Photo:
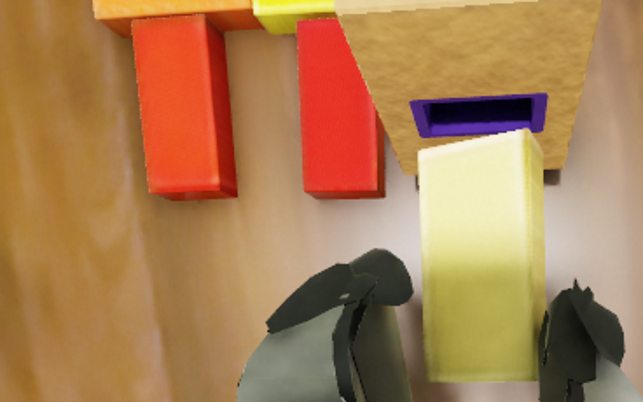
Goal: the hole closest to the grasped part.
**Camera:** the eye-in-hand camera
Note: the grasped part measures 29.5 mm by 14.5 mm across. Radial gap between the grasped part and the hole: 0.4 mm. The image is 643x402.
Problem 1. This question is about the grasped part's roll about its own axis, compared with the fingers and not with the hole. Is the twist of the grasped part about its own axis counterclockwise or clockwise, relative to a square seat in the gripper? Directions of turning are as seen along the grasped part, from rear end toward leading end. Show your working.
Across its leading end, its midline runs from [429, 159] to [536, 138]
Square in the fingers, that would run from [423, 151] to [538, 146]
So it's rolled about 20° counterclockwise
=> counterclockwise
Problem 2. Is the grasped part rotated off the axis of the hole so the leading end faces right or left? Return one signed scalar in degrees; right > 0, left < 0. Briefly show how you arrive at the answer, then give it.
Leading end at [480, 149]
50 mm back along its center line: [485, 343]
If it were straight, that would be at [481, 341]
The difference has a component of 4.4 px right
At about 3.92 px/mm, that's 4.4 / 3.92 = 1.1 mm
Its rear end leans asin(1.1 / 50) = 1° that way, so its leading end points left
=> -1
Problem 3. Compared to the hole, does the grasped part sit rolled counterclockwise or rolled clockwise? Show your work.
Across its leading end, its midline runs from [429, 159] to [536, 138]
Matched to the hole, that would run from [423, 152] to [538, 145]
So it's rolled about 17° counterclockwise
=> counterclockwise
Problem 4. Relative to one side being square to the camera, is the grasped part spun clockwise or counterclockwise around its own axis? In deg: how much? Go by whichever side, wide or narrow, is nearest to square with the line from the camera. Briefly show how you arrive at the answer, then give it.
Across its leading end, its midline runs from [429, 159] to [536, 138]
Square to the camera, that would run from [423, 151] to [538, 146]
So it's rolled about 19° counterclockwise
=> counterclockwise, 19°
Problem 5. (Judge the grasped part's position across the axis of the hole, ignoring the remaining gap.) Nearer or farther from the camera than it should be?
nearer
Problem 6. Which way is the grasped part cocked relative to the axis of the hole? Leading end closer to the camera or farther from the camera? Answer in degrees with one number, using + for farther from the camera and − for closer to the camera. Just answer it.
-6
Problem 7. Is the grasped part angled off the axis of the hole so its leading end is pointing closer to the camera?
yes
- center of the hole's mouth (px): [479, 117]
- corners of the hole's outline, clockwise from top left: [422, 103], [534, 97], [531, 129], [430, 134]
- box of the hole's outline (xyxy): [422, 97, 534, 134]
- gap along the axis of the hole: 16.2 mm
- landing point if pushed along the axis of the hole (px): [480, 89]
